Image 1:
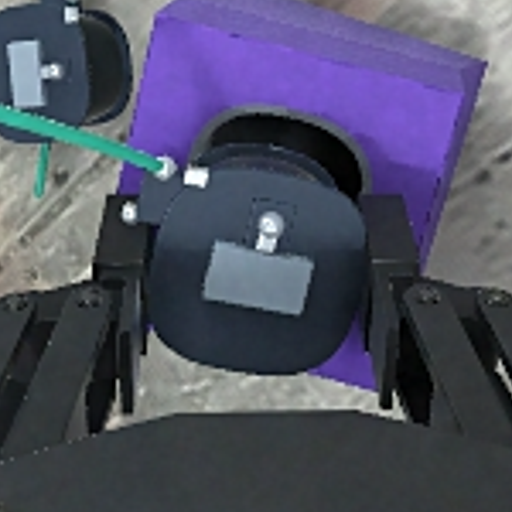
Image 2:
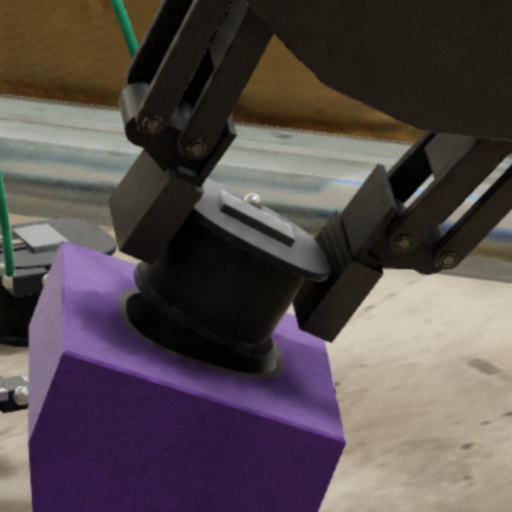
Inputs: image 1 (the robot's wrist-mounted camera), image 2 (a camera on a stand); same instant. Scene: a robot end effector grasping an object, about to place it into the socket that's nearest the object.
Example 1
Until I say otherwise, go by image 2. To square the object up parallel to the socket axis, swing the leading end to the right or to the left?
Right
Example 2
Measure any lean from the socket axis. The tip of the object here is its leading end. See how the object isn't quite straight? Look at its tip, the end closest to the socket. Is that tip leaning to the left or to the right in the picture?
Left
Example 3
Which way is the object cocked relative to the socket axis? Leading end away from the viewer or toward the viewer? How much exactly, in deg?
Toward, 4°
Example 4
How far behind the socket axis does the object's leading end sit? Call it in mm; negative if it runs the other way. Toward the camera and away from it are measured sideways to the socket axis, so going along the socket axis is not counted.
-4.4
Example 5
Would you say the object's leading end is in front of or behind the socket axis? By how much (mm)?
In front, 4.4 mm
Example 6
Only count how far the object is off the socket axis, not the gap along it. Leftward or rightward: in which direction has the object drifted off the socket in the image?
Leftward
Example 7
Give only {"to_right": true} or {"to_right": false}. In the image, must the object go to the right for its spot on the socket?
{"to_right": true}
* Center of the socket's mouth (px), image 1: [274, 198]
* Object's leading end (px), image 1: [254, 225]
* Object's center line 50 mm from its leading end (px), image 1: [264, 365]
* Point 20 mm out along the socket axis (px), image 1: [260, 240]
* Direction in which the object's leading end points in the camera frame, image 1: [-0.08, -0.19, 0.98]
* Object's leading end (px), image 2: [201, 312]
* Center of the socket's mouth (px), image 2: [201, 332]
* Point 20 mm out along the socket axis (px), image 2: [235, 245]
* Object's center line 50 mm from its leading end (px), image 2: [323, 101]
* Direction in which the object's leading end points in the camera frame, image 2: [-0.50, 0.84, 0.22]
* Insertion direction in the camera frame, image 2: [-0.36, 0.88, 0.30]
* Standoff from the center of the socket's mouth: 5.5 mm
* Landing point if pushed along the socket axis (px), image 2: [191, 336]
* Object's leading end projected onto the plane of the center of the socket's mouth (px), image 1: [258, 214]
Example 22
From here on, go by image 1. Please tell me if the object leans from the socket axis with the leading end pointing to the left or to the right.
Left
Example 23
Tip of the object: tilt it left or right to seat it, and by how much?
Right by 9°
